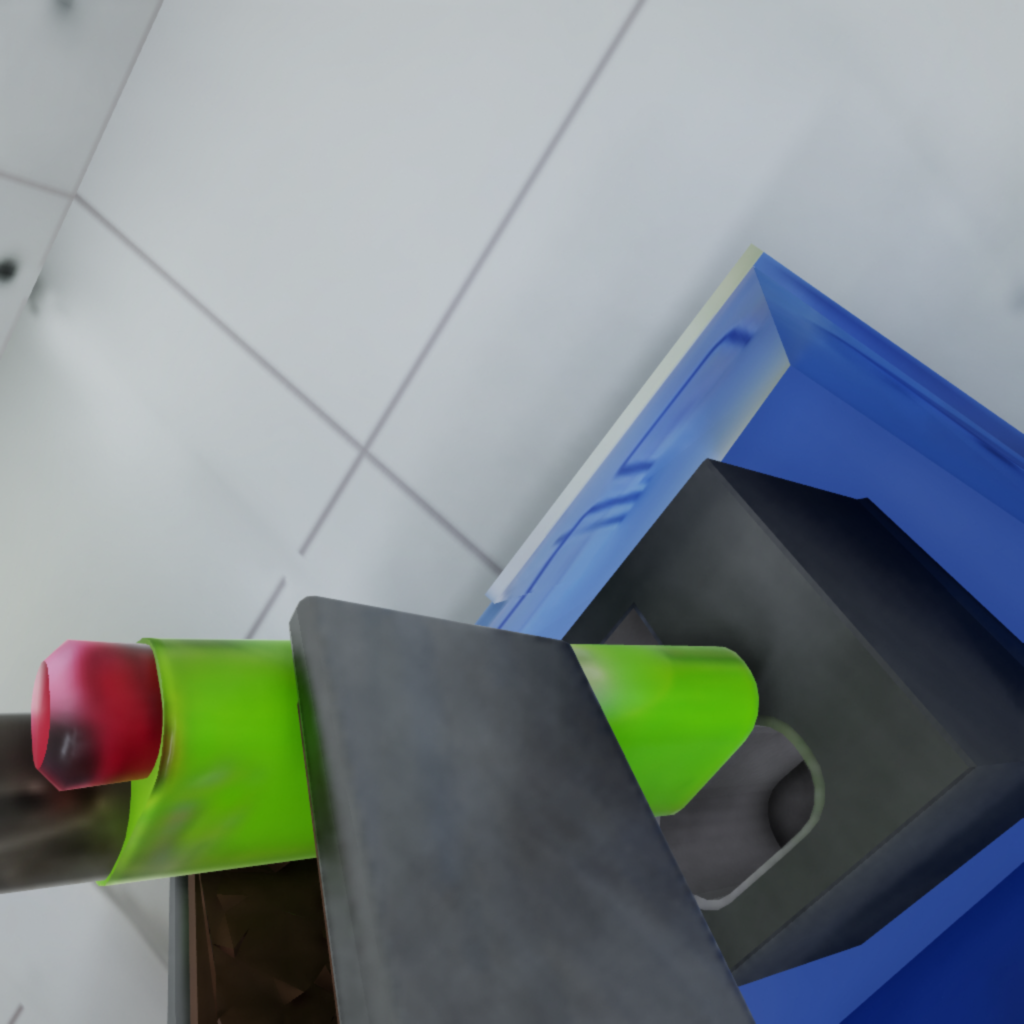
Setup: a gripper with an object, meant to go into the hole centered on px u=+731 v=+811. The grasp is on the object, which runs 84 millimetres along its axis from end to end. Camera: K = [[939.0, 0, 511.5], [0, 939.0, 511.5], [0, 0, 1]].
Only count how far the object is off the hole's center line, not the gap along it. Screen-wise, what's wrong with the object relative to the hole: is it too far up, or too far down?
It's too far up on the screen.

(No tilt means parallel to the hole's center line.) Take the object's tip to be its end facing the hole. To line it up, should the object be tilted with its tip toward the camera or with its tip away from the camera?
Tilt it 4° with its tip away from the camera.

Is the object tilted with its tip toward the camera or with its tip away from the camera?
It's tilted 4° with its tip toward the camera.
